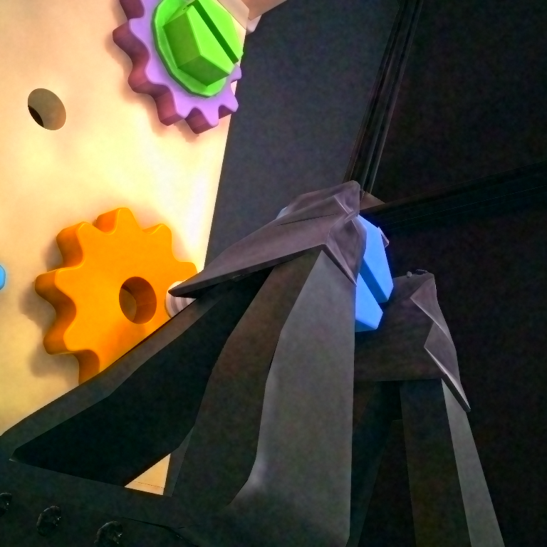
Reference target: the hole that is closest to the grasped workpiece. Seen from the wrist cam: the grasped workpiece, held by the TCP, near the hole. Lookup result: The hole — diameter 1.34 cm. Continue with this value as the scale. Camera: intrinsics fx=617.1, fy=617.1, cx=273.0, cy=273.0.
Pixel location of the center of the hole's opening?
[138, 300]

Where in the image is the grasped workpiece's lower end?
[177, 301]

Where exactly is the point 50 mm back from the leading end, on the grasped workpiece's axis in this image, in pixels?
[327, 272]

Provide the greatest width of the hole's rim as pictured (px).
48 px

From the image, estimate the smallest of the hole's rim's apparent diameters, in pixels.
37 px

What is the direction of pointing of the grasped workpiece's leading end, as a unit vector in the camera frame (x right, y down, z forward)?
[-0.77, 0.16, 0.62]

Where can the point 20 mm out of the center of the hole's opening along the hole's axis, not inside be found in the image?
[188, 288]

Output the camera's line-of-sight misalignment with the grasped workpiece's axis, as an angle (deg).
43 degrees

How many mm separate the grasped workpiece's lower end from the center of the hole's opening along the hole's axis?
12.2 mm

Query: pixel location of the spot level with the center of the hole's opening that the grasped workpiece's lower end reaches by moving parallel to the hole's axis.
[147, 307]

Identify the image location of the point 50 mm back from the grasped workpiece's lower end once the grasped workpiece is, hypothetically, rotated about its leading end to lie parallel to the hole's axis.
[330, 267]

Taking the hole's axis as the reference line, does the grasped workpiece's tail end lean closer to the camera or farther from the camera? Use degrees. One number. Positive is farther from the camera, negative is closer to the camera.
-2

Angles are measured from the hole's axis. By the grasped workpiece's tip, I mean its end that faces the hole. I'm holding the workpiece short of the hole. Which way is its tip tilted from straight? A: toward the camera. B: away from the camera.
B

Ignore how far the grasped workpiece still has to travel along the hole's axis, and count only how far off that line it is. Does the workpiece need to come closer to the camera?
Yes.

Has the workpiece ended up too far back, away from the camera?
Yes

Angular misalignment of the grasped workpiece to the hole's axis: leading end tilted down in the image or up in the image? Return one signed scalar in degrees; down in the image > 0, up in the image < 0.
-1
